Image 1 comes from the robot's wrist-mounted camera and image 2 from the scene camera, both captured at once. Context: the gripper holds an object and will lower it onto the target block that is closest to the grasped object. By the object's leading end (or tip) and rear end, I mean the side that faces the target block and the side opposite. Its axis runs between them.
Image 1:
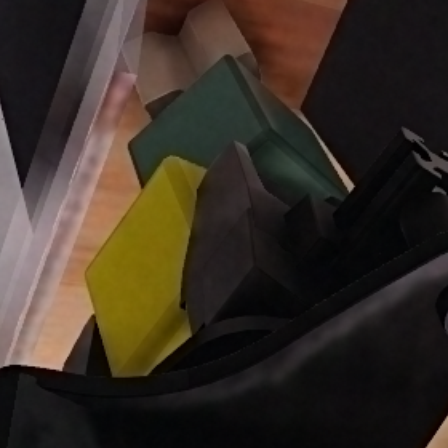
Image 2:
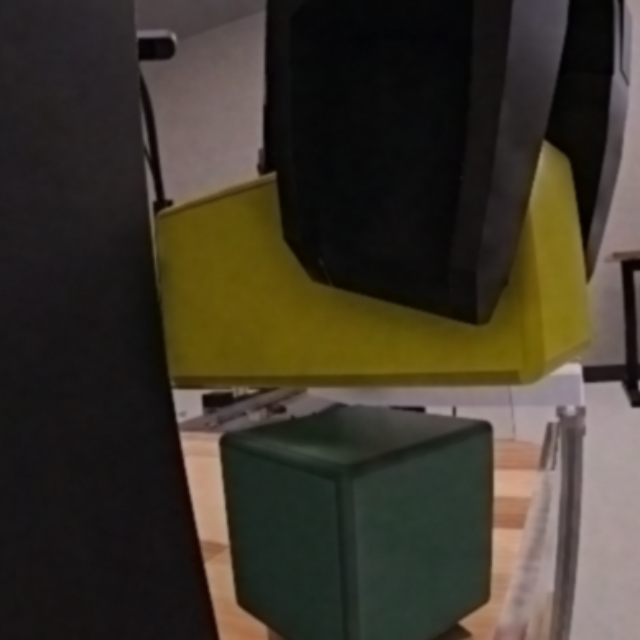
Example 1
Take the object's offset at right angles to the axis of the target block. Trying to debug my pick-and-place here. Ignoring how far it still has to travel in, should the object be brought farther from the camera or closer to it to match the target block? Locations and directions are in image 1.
Closer
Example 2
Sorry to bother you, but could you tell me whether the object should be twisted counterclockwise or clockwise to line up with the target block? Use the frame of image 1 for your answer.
Clockwise
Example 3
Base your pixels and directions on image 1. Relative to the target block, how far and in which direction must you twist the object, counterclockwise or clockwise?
Twist it 14.4° clockwise.
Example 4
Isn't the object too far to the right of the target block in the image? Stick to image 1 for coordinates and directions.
No
